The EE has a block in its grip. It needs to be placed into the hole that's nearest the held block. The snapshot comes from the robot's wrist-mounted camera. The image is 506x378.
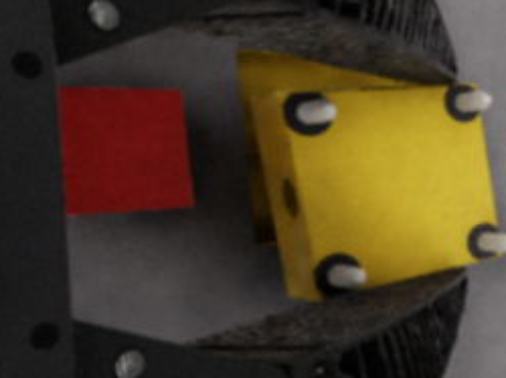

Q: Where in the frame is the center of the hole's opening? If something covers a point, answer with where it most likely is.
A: [352, 145]

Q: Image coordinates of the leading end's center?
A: [368, 184]

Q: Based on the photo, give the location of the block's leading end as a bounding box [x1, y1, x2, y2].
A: [247, 89, 466, 295]

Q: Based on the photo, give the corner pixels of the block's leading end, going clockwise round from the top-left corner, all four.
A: [247, 99], [439, 89], [466, 252], [285, 295]

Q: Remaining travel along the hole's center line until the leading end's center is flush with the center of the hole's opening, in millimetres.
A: 9 mm

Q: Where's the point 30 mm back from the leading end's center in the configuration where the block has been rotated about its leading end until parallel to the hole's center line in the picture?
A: [426, 184]

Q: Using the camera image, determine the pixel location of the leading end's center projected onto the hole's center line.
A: [366, 144]

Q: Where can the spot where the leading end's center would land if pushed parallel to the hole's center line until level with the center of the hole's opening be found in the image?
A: [354, 184]

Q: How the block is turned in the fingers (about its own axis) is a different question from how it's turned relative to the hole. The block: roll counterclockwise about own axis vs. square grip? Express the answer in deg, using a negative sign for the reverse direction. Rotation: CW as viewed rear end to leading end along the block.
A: 7

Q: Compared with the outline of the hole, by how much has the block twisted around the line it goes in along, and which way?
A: Anticlockwise, 4°.

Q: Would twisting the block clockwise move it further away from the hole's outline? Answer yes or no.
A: No
